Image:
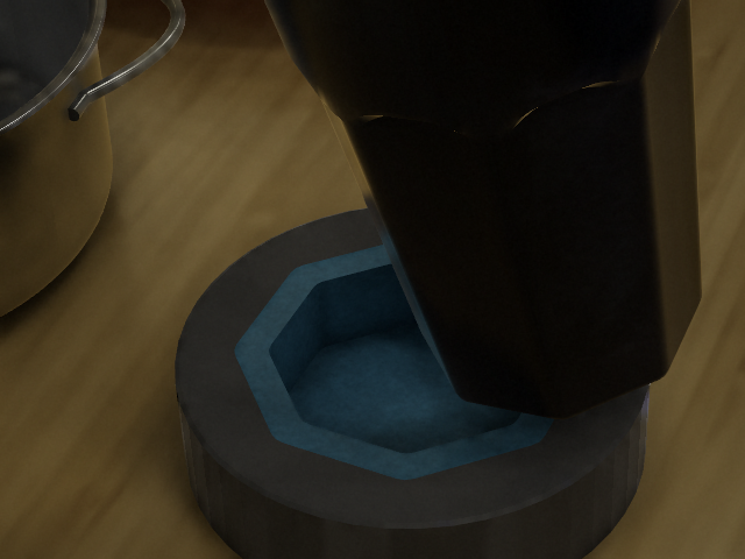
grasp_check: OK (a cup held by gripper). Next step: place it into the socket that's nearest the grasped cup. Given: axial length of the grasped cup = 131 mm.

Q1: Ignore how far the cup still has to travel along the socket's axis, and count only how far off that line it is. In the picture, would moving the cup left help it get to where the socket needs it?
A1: Yes

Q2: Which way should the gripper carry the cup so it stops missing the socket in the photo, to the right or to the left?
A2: It should carry it to the left.

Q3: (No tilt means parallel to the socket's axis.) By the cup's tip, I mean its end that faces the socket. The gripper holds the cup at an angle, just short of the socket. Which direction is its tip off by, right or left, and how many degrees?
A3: Right, 10 degrees

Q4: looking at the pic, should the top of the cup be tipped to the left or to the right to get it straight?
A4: right

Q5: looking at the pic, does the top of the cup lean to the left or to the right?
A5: left

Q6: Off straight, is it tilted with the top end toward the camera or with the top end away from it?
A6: Top toward

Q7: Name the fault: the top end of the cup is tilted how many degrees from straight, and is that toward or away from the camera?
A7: 4 degrees toward the camera

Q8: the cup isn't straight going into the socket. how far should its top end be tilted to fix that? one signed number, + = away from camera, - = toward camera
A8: +4°

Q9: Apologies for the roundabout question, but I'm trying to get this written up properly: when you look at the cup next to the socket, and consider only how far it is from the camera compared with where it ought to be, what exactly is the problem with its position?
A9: It's too close to the camera

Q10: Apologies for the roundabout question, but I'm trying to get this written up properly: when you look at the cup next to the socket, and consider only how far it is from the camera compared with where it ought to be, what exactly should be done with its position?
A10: Move it farther from the camera
